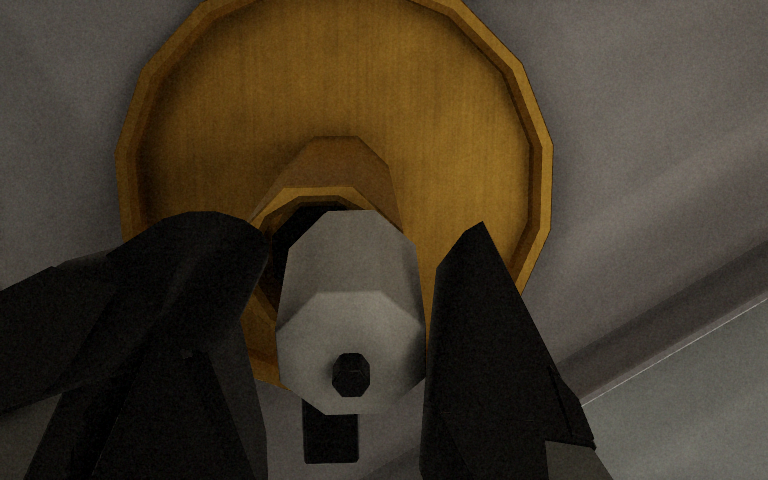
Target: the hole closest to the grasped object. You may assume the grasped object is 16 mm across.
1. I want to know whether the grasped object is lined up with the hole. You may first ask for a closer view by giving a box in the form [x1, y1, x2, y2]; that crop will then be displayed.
[210, 60, 630, 480]
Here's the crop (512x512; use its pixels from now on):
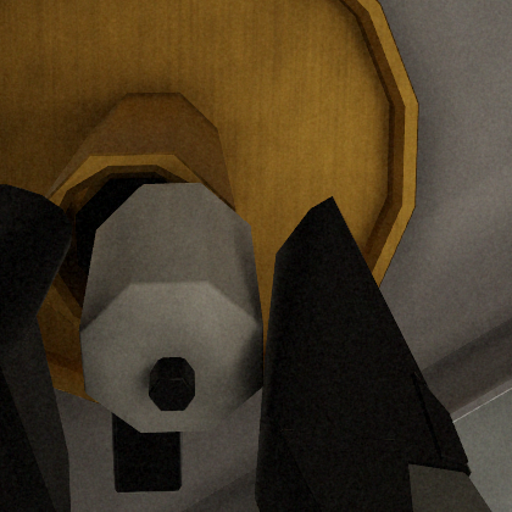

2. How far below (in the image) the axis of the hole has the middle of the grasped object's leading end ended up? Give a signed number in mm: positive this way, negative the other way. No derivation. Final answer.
-3

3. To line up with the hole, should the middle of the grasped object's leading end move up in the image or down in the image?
Down

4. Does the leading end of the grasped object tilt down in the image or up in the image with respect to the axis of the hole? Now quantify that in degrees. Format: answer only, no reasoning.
Up, 14 degrees

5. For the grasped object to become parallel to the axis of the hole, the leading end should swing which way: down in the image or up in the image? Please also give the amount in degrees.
Down, 14 degrees
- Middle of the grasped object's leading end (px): (174, 241)
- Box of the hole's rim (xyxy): [50, 170, 219, 332]
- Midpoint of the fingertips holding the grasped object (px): (175, 256)
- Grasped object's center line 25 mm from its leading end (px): (172, 381)
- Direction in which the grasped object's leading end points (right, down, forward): [-0.02, -0.46, 0.89]
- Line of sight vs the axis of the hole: 15 degrees
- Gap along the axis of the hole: 5 mm
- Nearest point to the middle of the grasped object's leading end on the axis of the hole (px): (132, 264)
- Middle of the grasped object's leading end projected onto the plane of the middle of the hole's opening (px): (175, 230)
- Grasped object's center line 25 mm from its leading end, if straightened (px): (171, 315)
